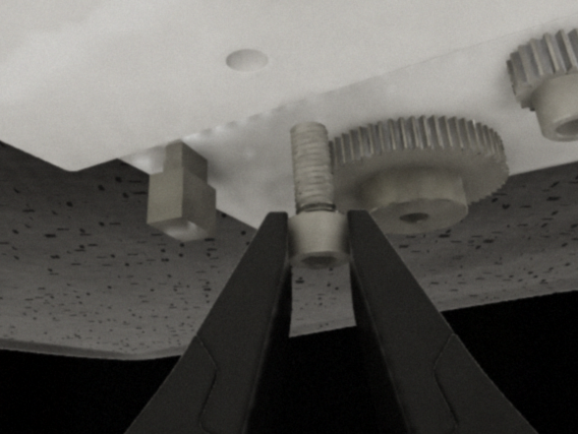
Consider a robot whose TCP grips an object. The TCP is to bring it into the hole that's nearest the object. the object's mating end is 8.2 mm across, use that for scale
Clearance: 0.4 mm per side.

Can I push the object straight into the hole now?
Not yet. Shift the object 12.5 mm to the left and 9.3 mm nearer to the camera. Then push it straight in.
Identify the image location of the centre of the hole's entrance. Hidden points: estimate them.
[247, 61]
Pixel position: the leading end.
[308, 130]
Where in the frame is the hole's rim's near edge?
[245, 49]
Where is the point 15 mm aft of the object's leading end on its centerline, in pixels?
[314, 195]
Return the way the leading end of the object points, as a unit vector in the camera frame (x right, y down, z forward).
[-0.02, -0.86, 0.51]
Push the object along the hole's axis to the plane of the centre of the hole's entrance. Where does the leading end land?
[304, 81]
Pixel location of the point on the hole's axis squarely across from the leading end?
[248, 112]
